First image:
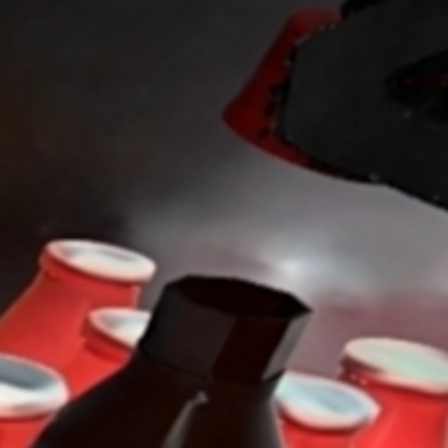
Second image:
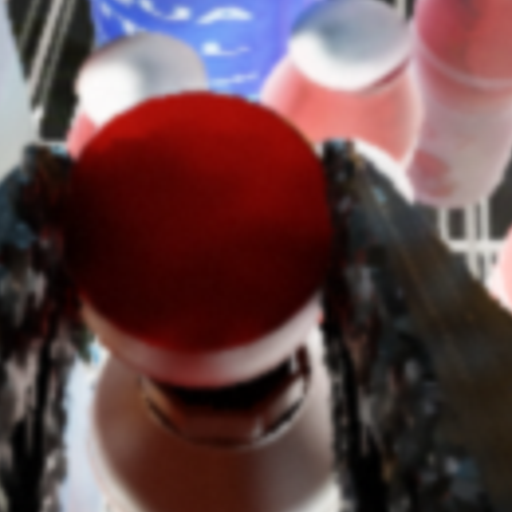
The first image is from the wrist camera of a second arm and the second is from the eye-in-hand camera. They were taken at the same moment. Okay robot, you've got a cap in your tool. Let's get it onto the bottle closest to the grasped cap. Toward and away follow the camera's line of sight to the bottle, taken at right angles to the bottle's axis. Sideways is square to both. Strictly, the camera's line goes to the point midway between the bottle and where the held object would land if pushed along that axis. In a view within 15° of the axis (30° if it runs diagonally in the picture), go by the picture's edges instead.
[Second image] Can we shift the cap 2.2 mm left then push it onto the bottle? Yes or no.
No. That move goes the wrong way. Swing the cap's upper end 10° away from the camera, pivoting on its lower end. Shift the cap 2.2 mm right. Then push it straight on.
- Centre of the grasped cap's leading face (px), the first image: (310, 143)
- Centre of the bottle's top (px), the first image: (236, 296)
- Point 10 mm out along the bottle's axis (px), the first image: (265, 239)
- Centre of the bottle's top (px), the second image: (222, 338)
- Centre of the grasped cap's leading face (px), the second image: (200, 257)
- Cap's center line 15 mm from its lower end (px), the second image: (197, 215)
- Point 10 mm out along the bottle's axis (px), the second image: (221, 310)
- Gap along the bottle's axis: 26.1 mm
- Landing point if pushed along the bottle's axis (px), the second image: (206, 340)
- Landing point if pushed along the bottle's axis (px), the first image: (233, 299)
